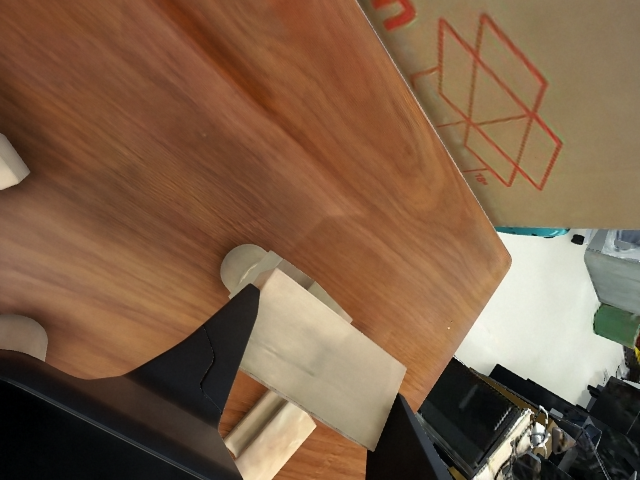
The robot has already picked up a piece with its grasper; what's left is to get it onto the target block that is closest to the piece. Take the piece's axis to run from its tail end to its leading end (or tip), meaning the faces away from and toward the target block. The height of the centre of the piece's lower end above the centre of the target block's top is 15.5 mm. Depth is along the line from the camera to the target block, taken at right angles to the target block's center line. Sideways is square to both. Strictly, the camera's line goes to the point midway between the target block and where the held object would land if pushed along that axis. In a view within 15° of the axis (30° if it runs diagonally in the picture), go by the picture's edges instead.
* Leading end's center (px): [305, 357]
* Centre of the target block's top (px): [311, 330]
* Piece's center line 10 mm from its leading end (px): [320, 360]
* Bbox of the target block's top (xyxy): [261, 280, 354, 375]
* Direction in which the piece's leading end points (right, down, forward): [-0.49, 0.18, 0.85]
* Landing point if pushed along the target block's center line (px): [285, 335]
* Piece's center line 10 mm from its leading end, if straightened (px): [320, 374]
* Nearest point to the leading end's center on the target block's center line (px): [333, 350]

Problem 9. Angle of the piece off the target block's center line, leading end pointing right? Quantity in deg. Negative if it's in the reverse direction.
-16

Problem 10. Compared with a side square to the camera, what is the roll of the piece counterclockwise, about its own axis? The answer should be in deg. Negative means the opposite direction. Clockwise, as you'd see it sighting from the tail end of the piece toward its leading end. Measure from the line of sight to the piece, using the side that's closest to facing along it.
-19

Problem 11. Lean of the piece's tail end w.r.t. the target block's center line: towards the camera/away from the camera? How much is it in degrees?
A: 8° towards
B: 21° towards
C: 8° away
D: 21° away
B

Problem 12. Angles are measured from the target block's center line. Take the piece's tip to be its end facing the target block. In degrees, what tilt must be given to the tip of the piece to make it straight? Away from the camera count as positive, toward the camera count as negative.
-21°

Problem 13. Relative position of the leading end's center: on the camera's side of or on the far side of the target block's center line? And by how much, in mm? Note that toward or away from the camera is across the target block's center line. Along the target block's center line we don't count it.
Camera's side, 7.7 mm

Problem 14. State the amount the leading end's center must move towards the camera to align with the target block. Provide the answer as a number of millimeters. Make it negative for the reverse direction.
-7.7
